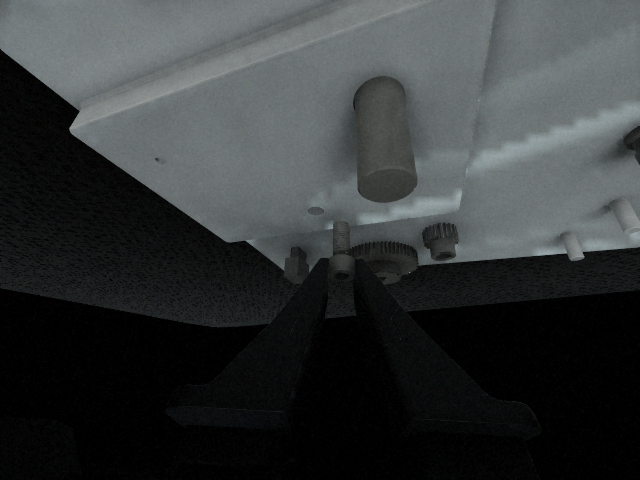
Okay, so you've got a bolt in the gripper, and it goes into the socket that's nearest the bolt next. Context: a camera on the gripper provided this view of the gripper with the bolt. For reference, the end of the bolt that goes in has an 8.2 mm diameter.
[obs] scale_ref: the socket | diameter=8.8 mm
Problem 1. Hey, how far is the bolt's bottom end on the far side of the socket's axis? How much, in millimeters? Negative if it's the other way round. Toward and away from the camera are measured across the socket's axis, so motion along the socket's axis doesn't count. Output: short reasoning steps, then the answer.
Leading end at [341, 225], socket at [315, 211]
Gap along the axis ≈ 14.2 mm
Pushed straight in, it lands at [341, 202]
Its miss has a component of 10.1 px toward the camera
Scale that way ≈ 1.02 px/mm
Offset = 10.1 / 1.02 = 9.9 mm
Answer: -9.9
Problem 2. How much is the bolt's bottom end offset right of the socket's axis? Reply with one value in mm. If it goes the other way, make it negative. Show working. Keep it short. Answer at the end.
Leading end at [341, 225], socket at [315, 211]
Gap along the axis ≈ 14.2 mm
Pushed straight in, it lands at [341, 202]
Its miss has a component of 25.1 px right
Scale that way ≈ 1.84 px/mm
Offset = 25.1 / 1.84 = 13.6 mm
Answer: +13.6
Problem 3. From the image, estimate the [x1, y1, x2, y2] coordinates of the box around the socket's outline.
[307, 207, 323, 215]
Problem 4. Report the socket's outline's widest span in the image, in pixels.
16 px
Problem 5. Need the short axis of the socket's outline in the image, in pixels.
9 px
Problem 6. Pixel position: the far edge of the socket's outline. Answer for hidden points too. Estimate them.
[316, 215]
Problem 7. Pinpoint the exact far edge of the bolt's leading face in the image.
[340, 230]
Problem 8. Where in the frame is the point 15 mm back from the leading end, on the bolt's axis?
[341, 251]
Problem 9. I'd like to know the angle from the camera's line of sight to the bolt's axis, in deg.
54°
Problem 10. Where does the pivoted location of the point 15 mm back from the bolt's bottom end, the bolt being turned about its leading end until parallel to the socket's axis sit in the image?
[341, 252]
